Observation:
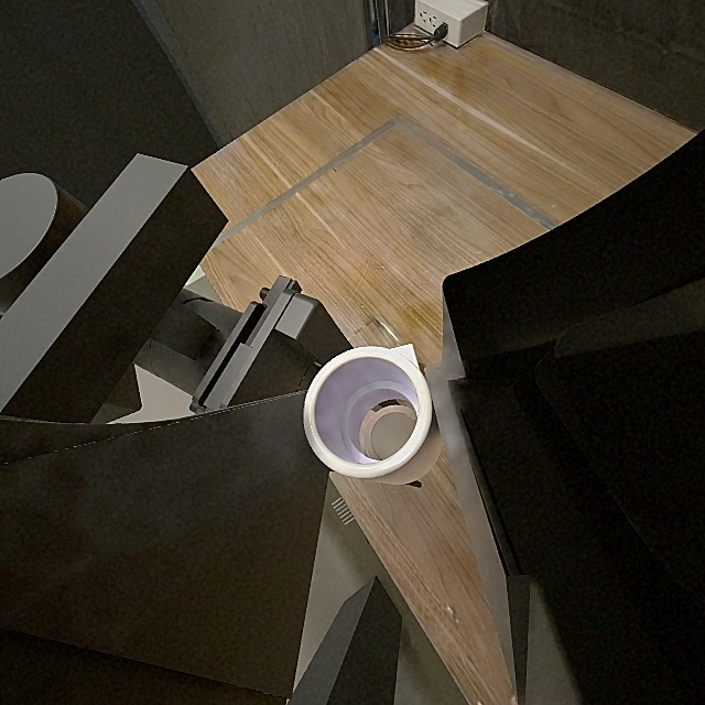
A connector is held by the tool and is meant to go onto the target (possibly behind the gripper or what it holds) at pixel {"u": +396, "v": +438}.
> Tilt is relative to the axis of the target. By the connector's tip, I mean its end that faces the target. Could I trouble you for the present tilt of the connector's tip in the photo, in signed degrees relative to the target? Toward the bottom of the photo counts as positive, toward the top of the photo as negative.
+4°

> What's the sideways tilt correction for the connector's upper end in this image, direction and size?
Right, 7°
